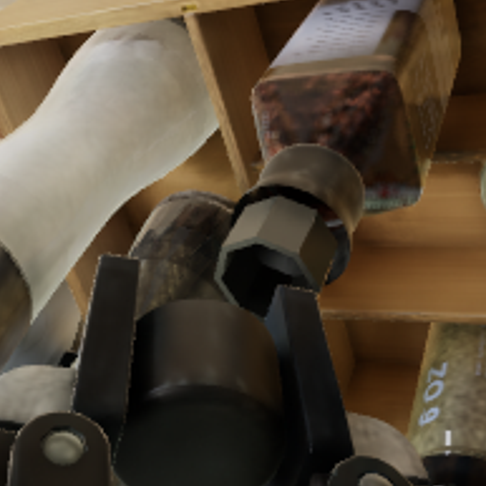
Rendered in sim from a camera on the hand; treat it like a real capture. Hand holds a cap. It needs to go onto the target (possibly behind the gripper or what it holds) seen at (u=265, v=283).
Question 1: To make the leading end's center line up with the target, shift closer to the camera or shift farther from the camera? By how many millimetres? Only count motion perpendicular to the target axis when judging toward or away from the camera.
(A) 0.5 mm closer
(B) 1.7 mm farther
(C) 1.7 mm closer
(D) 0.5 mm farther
B
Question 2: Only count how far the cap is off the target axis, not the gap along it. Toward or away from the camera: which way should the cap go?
Away from the camera
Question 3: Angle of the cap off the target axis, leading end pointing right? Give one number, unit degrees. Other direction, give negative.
-22
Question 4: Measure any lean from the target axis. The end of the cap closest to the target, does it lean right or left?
It leans left.
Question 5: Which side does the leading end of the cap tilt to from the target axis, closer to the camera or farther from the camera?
Farther
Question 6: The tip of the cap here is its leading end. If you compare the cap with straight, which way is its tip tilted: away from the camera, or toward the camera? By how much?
Away from the camera, 8 degrees
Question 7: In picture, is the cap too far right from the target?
No
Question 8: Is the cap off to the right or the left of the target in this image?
The left
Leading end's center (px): x=197, y=358
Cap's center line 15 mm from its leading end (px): x=197, y=435
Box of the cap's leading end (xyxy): [118, 298, 276, 413]
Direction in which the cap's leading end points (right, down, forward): [-0.03, -0.46, 0.89]
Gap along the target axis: 24.8 mm
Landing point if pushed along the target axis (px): x=247, y=266
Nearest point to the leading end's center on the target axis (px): x=218, y=378
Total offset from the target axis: 4.9 mm
